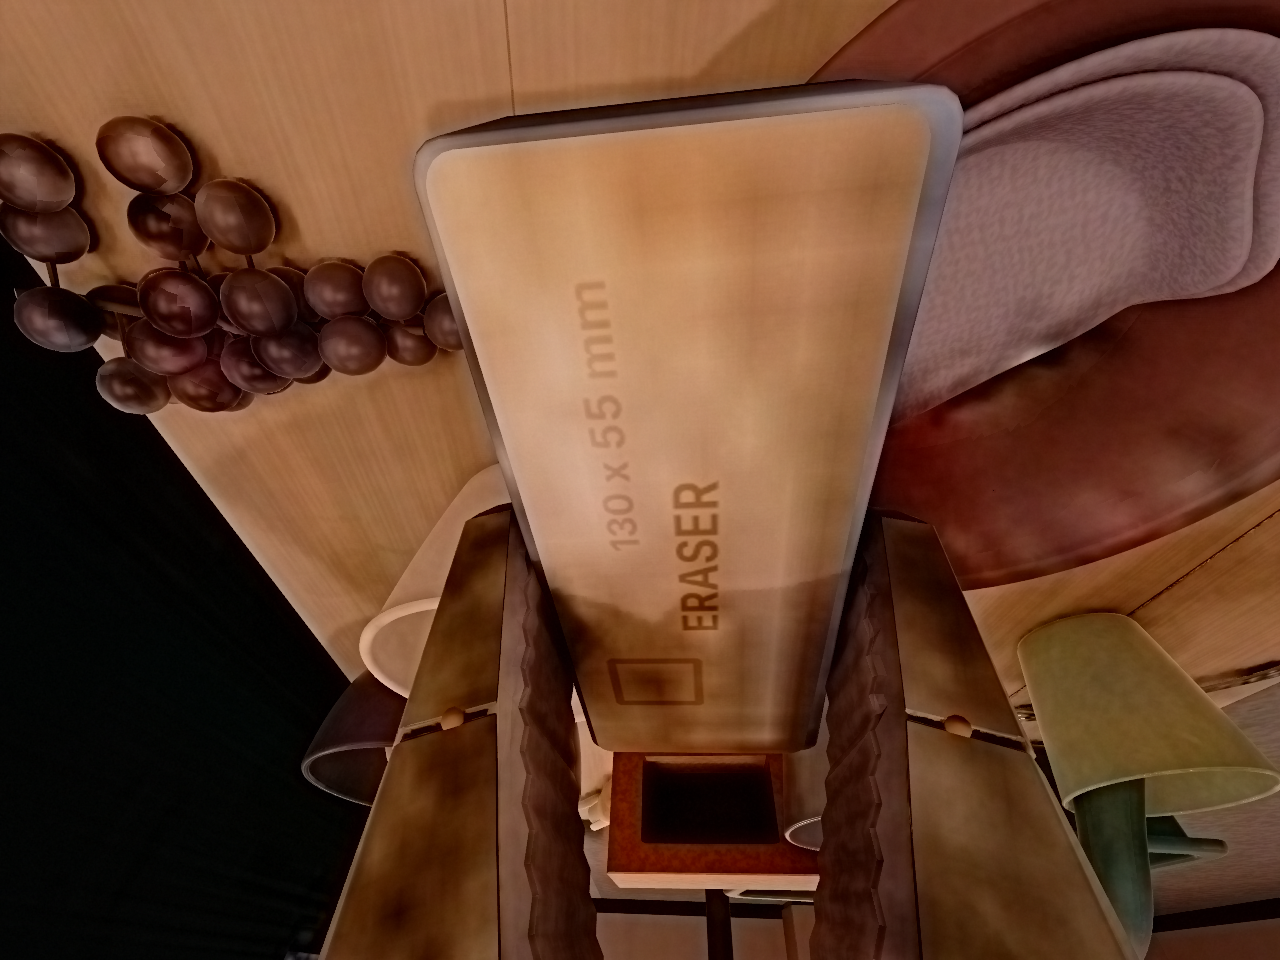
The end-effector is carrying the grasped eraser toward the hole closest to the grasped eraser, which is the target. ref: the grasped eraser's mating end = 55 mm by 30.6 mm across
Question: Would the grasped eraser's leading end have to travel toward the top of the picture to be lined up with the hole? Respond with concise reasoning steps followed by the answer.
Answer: Leading end at [700, 696], hole at [707, 797]
Gap along the axis ≈ 127.8 mm
Pushed straight in, it lands at [707, 812]
Its miss has a component of 15.1 px toward the bottom of the picture
Scale that way ≈ 2.57 px/mm
Offset = 15.1 / 2.57 = 5.9 mm
=> Yes
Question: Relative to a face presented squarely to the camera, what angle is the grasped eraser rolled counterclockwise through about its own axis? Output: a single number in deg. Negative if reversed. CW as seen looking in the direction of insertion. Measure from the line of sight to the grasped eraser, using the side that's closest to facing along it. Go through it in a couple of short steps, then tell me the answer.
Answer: Across its leading end, its midline runs from [604, 696] to [800, 696]
Square to the camera, that would run from [604, 696] to [800, 695]
So it's rolled about 0°
=> 0
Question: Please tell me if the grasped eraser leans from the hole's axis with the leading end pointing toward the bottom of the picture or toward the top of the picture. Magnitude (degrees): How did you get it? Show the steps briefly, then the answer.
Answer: Leading end at [700, 696]
50 mm back along its center line: [695, 569]
If it were straight, that would be at [694, 596]
The difference has a component of 28.1 px toward the top of the picture
At about 4.11 px/mm, that's 28.1 / 4.11 = 6.8 mm
Its tail end leans asin(6.8 / 50) = 8° that way, so its leading end points toward the bottom of the picture
=> Down, 8°
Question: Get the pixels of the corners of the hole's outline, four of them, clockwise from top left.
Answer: [642, 756], [768, 755], [780, 844], [641, 843]
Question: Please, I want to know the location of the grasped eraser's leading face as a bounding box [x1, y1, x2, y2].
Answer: [598, 646, 812, 754]
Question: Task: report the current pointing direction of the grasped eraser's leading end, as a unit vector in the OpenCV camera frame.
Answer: [0.09, 0.79, 0.61]
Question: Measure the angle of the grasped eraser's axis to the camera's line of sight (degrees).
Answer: 30°
